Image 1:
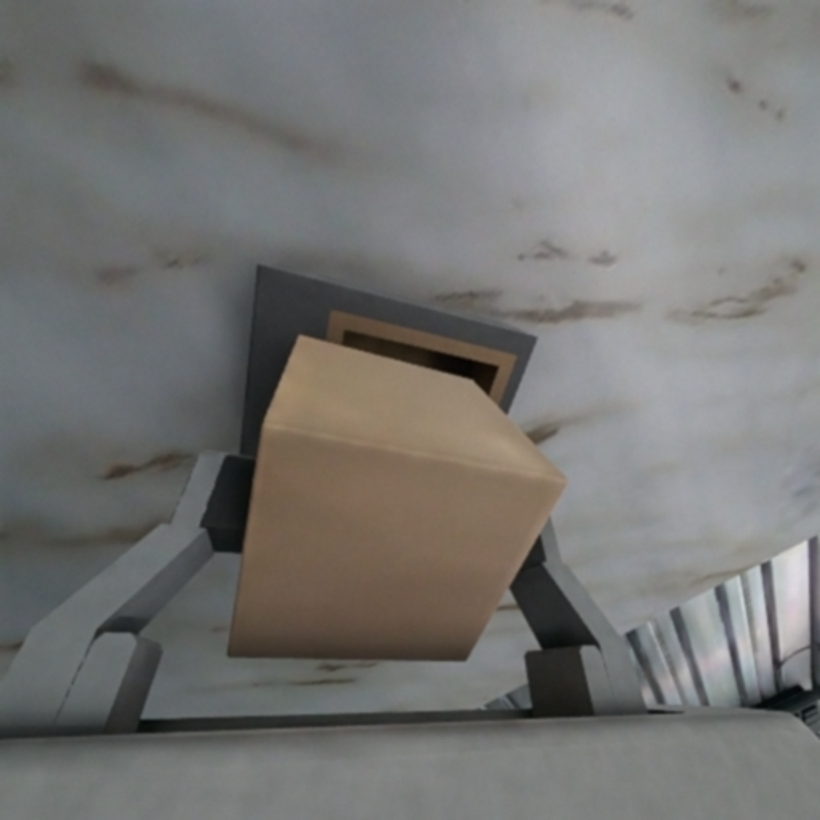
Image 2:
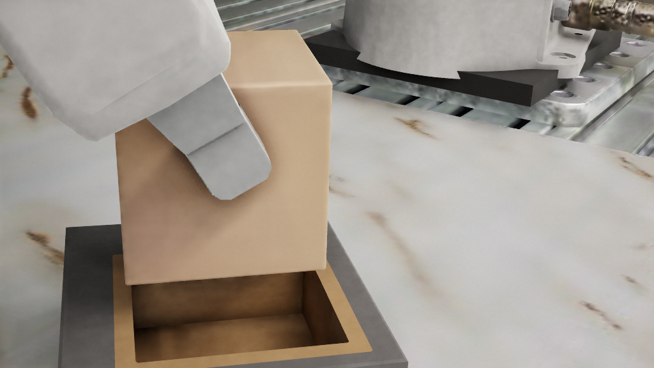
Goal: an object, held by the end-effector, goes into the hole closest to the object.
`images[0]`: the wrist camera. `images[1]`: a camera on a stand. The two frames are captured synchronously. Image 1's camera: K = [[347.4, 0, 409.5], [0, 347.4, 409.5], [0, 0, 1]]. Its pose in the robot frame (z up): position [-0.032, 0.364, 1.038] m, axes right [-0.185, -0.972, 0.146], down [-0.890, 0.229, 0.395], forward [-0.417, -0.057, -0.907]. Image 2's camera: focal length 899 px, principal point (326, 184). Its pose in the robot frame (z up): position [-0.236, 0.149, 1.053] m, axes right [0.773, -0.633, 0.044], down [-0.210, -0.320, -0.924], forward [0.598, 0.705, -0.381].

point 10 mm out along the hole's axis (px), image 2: (230, 270)
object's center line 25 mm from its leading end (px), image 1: (374, 476)
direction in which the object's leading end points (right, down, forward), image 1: [-0.16, -0.42, 0.89]
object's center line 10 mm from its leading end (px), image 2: (218, 205)
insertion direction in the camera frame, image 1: [-0.15, -0.39, 0.91]
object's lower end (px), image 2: (219, 232)
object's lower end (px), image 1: (369, 435)
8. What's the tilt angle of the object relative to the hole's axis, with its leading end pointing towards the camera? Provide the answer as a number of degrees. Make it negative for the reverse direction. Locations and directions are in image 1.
2
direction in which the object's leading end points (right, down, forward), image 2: [-0.02, 0.91, 0.40]
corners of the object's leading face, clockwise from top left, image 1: (299, 334), (473, 379), (421, 510), (270, 489)
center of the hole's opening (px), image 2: (230, 298)
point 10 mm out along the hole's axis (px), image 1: (409, 431)
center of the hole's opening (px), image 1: (406, 420)
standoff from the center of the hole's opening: 15.9 mm
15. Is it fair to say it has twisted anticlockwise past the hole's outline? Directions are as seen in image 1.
No
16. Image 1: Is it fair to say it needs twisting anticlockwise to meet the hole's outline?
Yes
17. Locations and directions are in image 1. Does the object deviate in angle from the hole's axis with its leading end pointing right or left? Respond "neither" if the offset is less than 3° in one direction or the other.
neither
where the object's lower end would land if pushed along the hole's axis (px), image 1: (368, 417)
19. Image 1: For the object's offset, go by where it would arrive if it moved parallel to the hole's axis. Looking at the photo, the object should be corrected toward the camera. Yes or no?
No
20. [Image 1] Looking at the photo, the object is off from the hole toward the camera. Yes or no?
Yes
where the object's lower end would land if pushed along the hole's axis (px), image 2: (219, 275)
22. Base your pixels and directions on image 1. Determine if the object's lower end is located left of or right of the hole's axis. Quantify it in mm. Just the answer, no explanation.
15.0 mm left
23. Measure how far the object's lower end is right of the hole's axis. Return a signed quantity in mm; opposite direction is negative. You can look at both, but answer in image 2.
-3.6
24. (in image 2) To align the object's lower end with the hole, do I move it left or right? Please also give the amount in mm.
3.6 mm right
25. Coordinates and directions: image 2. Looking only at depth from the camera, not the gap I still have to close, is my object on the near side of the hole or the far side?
It's on the far side.
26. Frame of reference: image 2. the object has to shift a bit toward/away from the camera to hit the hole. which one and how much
toward, 15.4 mm
